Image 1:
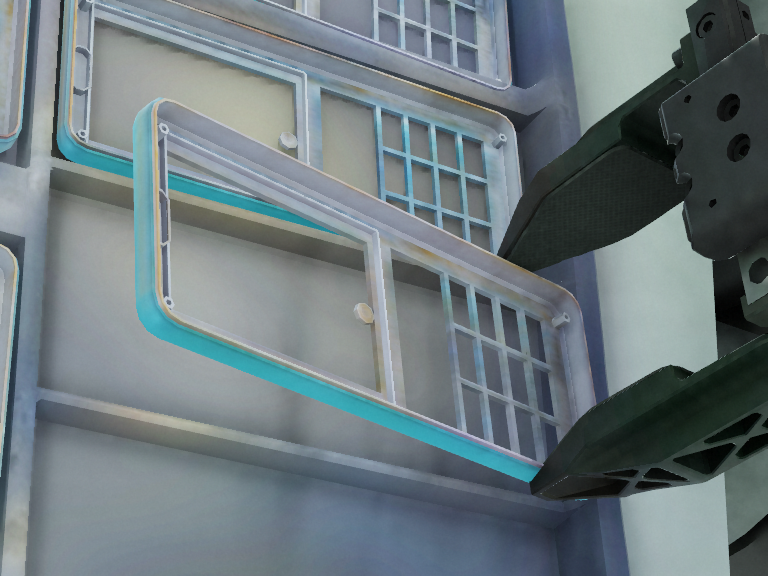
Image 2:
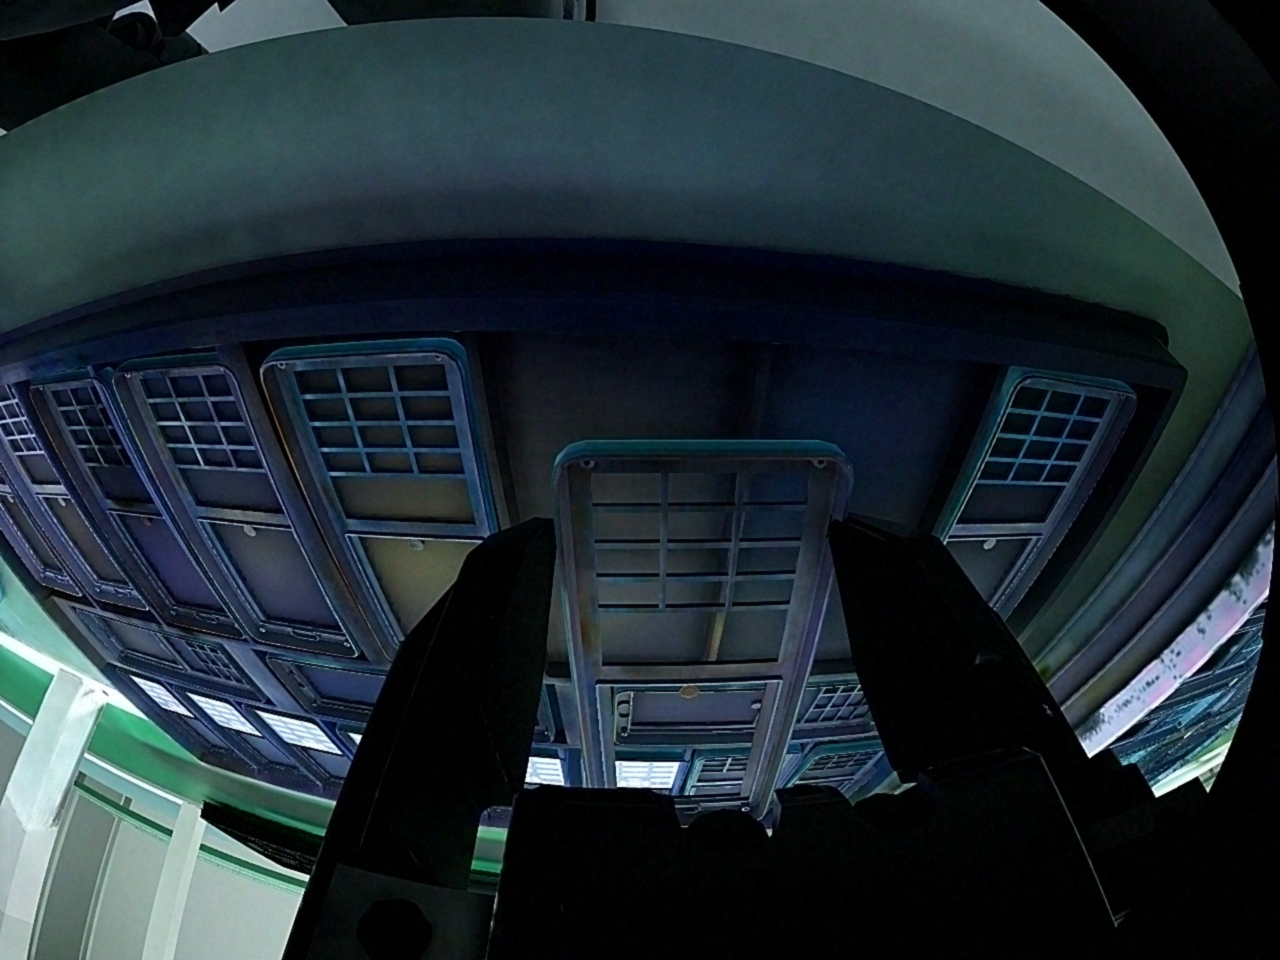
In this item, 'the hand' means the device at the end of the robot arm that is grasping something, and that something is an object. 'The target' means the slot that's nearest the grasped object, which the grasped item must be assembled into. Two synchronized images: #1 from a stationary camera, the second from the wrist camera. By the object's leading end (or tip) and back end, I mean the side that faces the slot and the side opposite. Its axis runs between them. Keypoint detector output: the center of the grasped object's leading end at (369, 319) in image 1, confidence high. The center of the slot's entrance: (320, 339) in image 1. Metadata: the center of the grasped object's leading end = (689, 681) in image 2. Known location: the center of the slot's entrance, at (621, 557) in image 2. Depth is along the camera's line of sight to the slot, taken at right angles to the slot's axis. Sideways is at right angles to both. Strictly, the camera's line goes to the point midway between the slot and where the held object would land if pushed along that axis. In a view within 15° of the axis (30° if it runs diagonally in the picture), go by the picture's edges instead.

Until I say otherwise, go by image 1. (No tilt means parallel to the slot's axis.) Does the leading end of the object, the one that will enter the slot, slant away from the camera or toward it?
toward

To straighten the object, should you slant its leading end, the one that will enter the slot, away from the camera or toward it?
away

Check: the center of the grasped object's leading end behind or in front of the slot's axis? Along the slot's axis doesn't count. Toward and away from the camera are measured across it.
In front

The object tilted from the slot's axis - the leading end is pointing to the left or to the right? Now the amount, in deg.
Left, 9°

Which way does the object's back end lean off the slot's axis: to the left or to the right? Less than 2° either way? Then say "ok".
Right

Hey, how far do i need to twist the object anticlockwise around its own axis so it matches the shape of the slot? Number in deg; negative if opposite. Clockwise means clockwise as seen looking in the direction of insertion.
-1
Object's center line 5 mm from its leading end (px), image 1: (385, 308)
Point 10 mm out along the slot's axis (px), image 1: (341, 318)
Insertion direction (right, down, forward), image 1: [-0.50, 0.50, 0.70]
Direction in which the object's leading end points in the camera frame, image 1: [-0.68, 0.45, 0.58]
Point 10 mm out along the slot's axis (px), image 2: (621, 585)
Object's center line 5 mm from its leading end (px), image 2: (690, 696)
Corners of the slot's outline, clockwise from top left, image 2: (471, 321), (765, 319), (705, 681), (545, 680)
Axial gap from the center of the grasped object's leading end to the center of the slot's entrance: 34.9 mm
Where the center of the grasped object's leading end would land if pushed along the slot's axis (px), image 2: (681, 575)
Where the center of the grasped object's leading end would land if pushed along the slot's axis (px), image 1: (294, 394)
